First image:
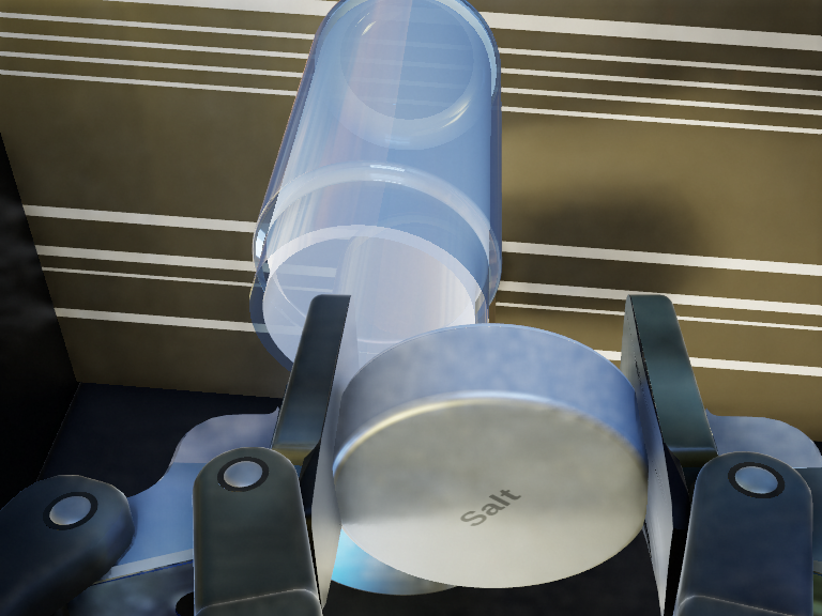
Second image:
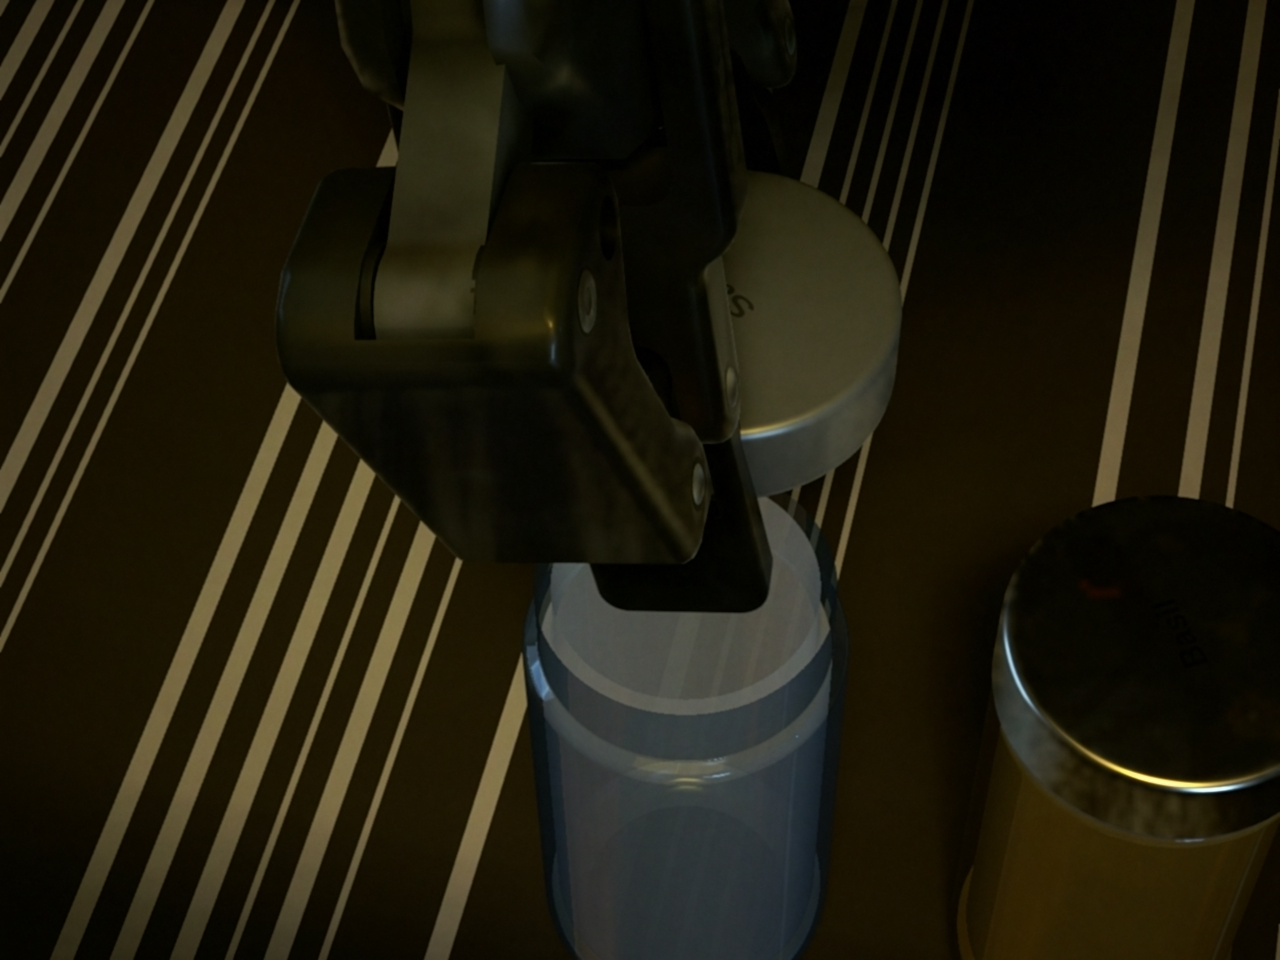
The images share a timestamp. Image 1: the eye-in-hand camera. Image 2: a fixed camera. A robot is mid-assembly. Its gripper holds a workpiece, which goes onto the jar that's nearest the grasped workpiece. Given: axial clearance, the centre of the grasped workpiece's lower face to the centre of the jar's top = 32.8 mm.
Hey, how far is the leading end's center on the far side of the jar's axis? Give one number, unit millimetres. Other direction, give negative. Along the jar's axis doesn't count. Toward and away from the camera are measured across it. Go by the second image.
19.3

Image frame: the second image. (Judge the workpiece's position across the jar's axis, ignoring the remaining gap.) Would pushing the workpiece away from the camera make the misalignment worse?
Yes

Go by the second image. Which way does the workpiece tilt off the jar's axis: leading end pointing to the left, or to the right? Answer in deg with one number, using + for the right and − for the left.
-0.3

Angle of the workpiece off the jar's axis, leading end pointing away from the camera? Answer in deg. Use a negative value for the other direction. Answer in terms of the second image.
-0.9

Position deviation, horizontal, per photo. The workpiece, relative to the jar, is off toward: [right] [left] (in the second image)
Right
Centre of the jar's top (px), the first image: [375, 273]
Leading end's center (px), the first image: [487, 430]
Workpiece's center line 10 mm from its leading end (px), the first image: [488, 487]
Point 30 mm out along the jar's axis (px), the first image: [355, 406]
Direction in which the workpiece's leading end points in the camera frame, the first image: [0.05, -0.68, 0.73]
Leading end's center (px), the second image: [718, 362]
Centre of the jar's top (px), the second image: [685, 632]
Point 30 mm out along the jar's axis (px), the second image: [684, 498]
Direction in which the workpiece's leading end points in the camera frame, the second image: [0.01, 0.60, 0.80]
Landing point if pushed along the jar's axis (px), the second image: [716, 513]
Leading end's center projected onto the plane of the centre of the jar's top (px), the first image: [489, 281]

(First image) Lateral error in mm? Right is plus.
19.7 mm

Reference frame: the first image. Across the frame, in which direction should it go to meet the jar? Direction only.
left
